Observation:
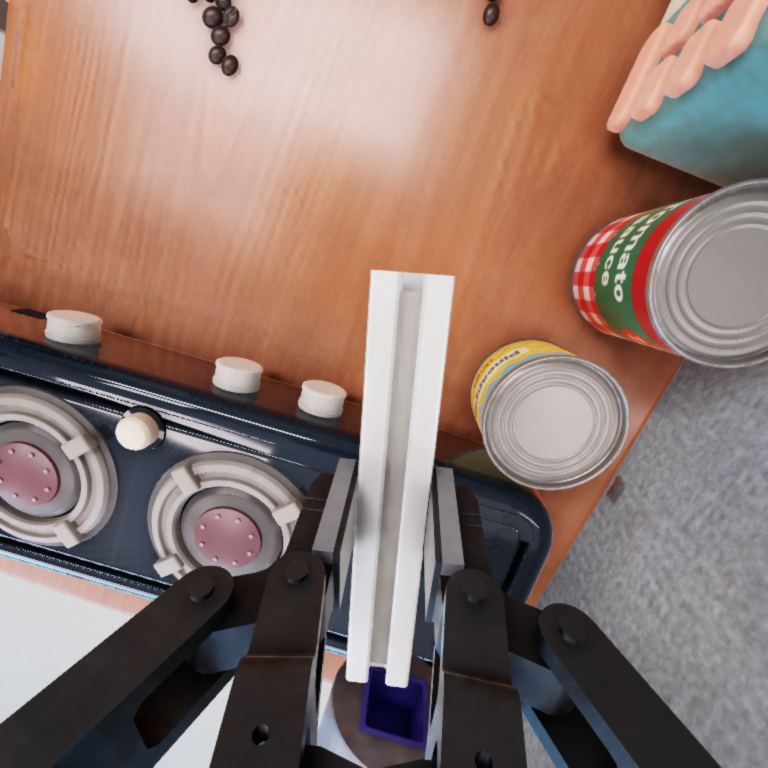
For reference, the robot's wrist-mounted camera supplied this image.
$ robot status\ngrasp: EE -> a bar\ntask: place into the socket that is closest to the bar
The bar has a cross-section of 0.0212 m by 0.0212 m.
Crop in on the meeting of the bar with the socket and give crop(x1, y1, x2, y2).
crop(150, 358, 560, 768)
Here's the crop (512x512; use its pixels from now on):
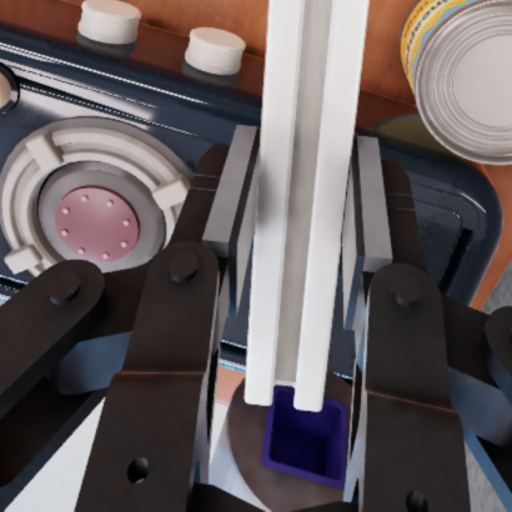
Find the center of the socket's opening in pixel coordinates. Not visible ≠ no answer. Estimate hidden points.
(306, 432)
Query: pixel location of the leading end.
(285, 371)
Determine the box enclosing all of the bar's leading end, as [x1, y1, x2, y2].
[243, 336, 322, 412]
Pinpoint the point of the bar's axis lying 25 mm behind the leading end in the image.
(291, 300)
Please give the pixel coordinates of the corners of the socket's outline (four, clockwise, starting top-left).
(276, 388), (340, 408), (341, 481), (268, 459)
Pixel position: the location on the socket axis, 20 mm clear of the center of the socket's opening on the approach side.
(325, 384)
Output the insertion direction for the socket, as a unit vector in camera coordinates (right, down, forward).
[-0.27, 0.93, 0.27]
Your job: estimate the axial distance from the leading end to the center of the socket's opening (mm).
28
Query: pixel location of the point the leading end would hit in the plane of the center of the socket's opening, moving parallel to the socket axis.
(261, 441)
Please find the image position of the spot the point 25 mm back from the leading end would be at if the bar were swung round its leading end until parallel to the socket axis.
(309, 303)
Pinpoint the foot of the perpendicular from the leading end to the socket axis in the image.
(332, 365)
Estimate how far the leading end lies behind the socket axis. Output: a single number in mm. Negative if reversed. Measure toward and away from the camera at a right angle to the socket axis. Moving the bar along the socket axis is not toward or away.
-10
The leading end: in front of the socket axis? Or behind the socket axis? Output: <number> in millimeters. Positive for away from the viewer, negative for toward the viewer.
-10
